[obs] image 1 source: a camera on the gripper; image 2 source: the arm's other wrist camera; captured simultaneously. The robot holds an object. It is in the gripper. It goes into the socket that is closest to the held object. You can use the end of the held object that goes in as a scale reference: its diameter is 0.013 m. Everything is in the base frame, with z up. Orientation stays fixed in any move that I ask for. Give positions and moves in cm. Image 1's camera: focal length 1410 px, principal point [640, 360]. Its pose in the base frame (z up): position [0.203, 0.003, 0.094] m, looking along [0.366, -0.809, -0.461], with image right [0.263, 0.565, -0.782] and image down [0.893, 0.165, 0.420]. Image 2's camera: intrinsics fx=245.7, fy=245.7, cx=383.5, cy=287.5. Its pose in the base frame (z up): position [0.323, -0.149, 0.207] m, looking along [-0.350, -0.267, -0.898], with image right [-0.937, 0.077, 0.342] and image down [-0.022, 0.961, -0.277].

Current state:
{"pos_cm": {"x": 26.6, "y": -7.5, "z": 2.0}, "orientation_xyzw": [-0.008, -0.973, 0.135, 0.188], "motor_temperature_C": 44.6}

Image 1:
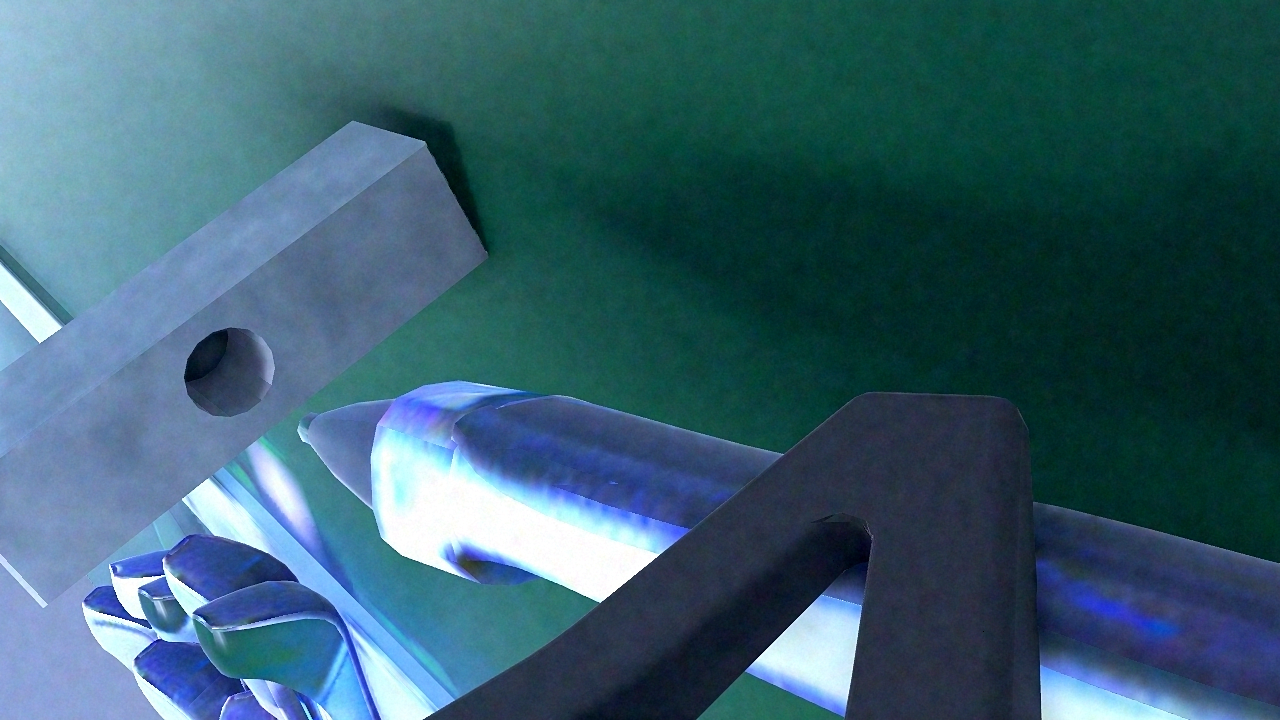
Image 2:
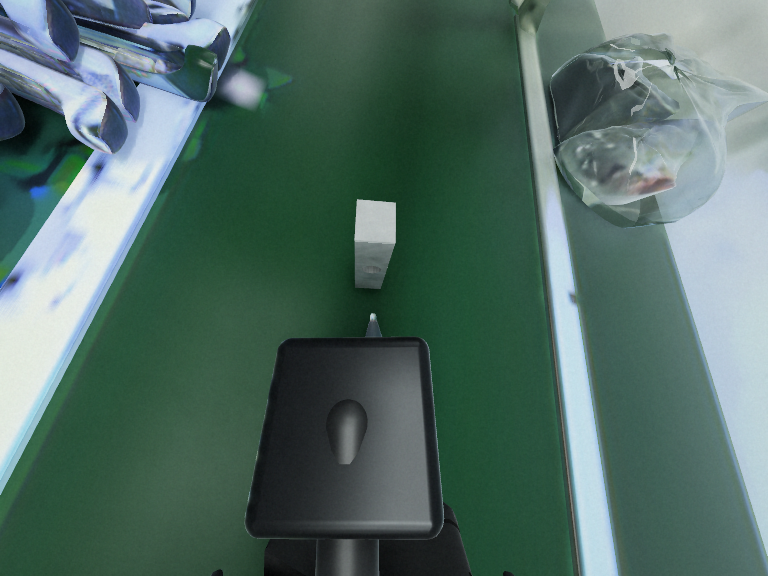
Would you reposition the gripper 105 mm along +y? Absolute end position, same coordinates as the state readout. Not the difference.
{"x": 26.6, "y": 3.0, "z": 2.0}
